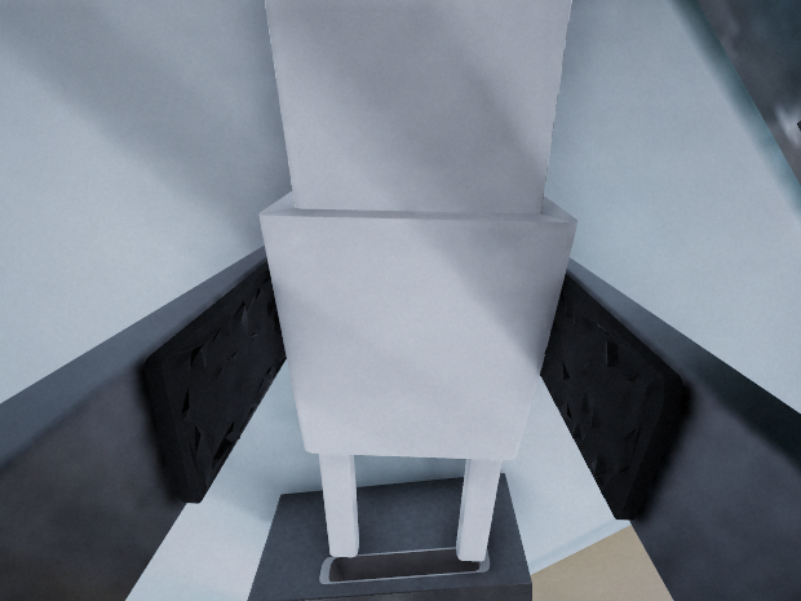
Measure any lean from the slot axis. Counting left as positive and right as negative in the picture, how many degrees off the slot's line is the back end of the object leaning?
-9°

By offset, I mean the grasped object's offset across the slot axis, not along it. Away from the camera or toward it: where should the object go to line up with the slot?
Away from it

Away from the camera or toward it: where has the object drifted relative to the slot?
Toward it

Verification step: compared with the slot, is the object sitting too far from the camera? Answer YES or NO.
NO

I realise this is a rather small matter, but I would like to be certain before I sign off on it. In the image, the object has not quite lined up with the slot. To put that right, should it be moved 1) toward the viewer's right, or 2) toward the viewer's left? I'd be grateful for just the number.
2

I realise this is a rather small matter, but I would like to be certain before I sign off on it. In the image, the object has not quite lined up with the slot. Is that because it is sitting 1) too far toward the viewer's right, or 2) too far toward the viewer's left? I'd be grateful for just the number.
1
